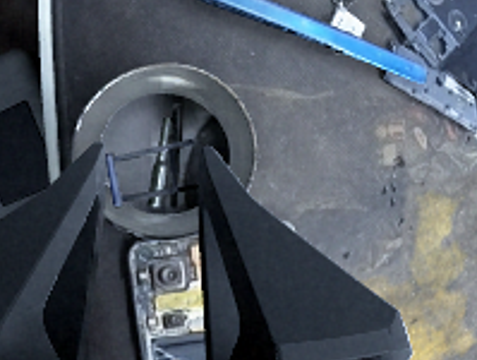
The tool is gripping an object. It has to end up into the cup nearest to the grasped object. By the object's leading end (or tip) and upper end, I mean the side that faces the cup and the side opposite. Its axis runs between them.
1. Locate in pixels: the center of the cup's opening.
[163, 152]

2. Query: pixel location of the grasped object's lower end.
[154, 173]

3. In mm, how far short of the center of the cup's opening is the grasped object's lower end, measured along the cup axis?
Unclear from nearly end-on: roughly 0 to 12 mm. A side view would settle it.

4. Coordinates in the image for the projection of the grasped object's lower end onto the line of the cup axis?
[164, 152]

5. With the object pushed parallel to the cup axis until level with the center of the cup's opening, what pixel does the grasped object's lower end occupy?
[154, 172]

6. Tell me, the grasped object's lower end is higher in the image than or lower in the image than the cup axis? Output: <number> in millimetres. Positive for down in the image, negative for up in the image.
+6.3

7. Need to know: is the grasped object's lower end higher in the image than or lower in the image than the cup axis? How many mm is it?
Lower, 6.3 mm

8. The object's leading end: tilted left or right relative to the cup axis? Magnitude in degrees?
Hard to tell from this view: somewhere between 37 deg left and 29 deg right. A closer look or another angle would help.

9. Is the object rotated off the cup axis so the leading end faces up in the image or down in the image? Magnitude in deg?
Unclear from this view: somewhere between 35 deg up and 31 deg down. I'd look again from closer, or from another side.

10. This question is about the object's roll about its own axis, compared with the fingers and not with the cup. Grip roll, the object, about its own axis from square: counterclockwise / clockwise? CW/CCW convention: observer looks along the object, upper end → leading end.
Counterclockwise
